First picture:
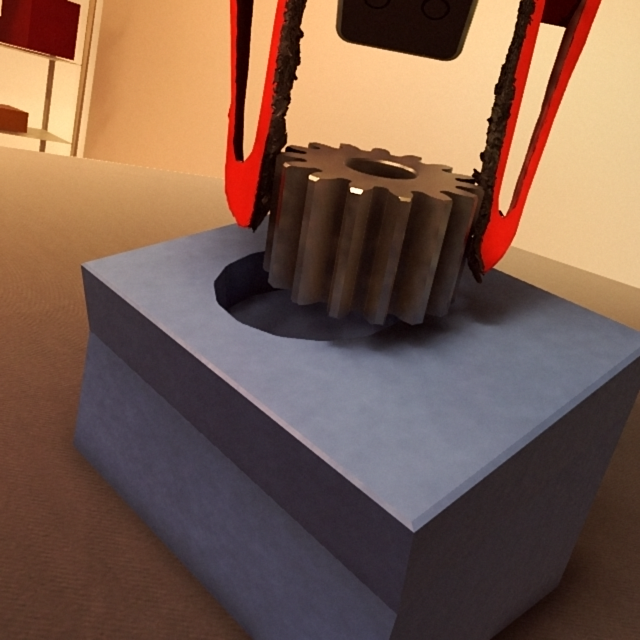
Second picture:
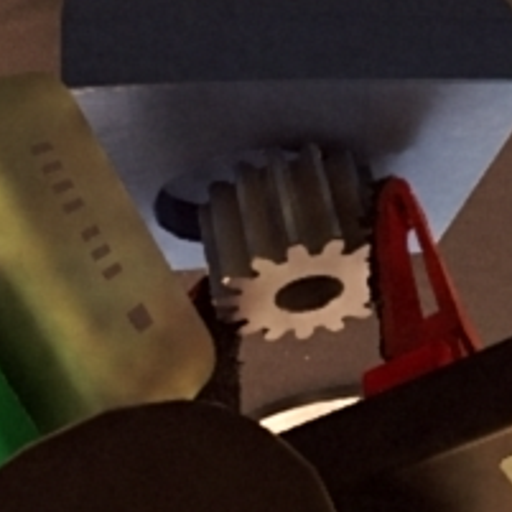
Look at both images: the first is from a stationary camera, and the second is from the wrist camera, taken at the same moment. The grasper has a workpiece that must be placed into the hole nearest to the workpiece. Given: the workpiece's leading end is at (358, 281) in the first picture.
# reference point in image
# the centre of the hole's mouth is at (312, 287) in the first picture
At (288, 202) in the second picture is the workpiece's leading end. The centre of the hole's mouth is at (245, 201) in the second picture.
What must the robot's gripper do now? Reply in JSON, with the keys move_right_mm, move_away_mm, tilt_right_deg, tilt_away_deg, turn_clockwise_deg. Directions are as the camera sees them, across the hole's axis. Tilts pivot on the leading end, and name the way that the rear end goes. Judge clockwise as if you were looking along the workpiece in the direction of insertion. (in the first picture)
{"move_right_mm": -10.2, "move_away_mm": 2.4, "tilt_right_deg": -5, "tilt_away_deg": -5, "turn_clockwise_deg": 0}

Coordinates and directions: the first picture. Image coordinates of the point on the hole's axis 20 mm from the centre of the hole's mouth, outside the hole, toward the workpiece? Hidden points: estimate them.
(318, 204)

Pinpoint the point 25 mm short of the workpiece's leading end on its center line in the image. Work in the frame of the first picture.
(380, 169)

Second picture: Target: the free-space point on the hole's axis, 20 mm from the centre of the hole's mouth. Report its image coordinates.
(257, 276)

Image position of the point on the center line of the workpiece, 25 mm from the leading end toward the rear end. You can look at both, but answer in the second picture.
(309, 293)

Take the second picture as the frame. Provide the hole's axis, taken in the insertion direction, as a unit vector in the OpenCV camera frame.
[-0.18, -0.89, 0.41]

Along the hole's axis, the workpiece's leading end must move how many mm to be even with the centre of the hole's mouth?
3.9 mm

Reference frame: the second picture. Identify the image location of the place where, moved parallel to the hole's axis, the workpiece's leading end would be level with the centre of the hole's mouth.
(285, 188)

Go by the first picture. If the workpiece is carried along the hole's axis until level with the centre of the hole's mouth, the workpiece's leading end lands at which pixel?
(357, 296)
